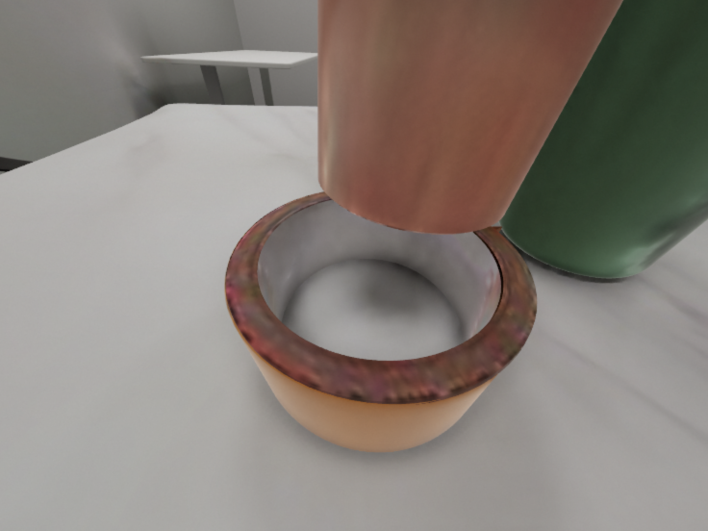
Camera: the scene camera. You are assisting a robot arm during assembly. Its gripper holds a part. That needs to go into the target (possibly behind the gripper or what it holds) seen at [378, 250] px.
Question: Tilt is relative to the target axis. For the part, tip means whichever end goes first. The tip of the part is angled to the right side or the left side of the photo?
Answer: It is angled to the left side.

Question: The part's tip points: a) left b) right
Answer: a

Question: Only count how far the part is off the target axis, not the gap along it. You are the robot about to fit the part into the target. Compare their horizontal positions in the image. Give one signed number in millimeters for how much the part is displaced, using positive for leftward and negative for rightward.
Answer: -5.6 mm

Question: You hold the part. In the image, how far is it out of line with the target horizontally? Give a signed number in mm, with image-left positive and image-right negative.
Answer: -5.6 mm

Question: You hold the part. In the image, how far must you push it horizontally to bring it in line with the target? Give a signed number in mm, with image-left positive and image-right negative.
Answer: +5.6 mm

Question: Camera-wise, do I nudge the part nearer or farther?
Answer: farther

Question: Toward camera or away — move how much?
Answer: 7.0 mm away from the camera.

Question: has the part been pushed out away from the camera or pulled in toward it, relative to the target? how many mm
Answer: pulled in toward the camera, 7.0 mm
